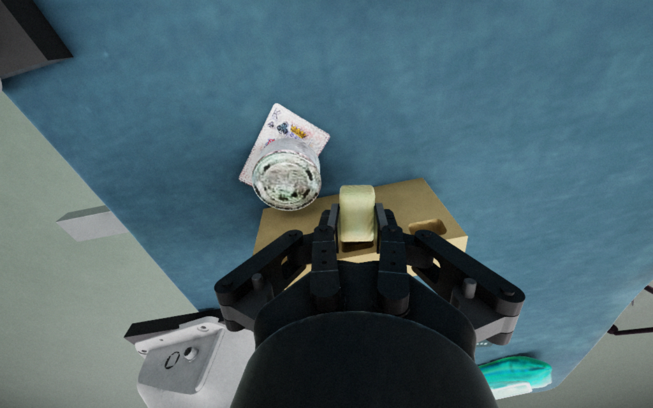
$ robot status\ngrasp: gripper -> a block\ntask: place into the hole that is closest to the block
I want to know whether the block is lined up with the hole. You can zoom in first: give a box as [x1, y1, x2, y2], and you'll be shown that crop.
[310, 160, 410, 260]
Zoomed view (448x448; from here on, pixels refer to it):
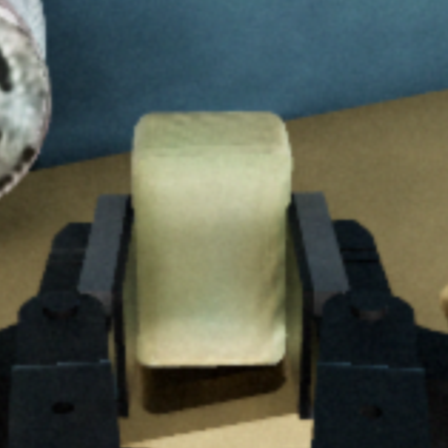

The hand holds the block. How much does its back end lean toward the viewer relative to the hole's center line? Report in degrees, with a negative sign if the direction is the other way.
-14

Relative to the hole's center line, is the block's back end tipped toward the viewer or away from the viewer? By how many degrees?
away, 14°

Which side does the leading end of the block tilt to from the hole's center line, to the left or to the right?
left

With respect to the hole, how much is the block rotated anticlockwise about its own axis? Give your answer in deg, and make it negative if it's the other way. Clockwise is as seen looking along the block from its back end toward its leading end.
-7

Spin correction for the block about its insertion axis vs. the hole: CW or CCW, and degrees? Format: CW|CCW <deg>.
CCW 7
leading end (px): (211, 350)
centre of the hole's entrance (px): (211, 365)
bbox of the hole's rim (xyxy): [136, 319, 288, 414]
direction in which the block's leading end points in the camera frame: [0.05, 0.92, 0.38]
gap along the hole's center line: 3.7 mm
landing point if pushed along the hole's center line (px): (213, 365)
